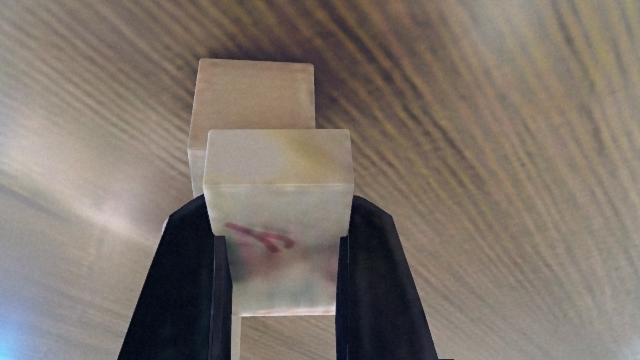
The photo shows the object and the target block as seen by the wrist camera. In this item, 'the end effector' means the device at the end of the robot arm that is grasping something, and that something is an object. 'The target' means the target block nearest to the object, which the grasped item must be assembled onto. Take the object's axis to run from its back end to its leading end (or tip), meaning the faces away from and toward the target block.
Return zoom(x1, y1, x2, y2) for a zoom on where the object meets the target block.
zoom(30, 0, 390, 360)
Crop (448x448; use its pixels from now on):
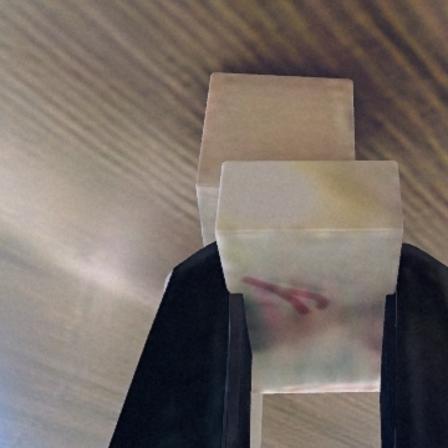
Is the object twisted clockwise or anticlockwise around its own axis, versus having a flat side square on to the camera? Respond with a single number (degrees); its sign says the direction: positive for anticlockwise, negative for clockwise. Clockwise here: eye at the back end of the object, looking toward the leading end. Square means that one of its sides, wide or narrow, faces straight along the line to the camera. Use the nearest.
1
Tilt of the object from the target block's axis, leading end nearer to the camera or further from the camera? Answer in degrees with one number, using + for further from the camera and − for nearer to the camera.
1
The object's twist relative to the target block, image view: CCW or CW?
CCW
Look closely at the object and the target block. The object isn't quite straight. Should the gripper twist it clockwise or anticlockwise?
clockwise
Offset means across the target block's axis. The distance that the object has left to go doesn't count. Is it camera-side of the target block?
No.
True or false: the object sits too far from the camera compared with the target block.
True
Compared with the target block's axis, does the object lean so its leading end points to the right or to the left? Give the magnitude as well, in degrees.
0 degrees
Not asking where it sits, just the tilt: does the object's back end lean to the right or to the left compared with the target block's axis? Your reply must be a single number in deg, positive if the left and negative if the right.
0
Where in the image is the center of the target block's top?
(276, 234)
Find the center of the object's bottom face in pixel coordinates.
(314, 260)
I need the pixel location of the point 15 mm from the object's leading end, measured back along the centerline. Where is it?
(313, 327)
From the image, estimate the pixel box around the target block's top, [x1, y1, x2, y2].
[193, 184, 357, 275]
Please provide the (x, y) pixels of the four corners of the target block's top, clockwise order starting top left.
(193, 184), (357, 190), (344, 275), (205, 272)
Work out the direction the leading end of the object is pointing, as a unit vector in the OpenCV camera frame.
[-0.04, -0.80, 0.60]
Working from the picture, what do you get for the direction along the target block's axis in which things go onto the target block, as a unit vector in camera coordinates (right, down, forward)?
[-0.03, -0.81, 0.58]
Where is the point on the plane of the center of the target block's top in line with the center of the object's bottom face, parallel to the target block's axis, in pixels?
(314, 250)
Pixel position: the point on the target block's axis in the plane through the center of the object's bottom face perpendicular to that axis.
(275, 244)
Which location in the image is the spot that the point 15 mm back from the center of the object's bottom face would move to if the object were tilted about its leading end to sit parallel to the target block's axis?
(313, 328)
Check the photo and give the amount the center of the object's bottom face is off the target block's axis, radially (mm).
9.2 mm
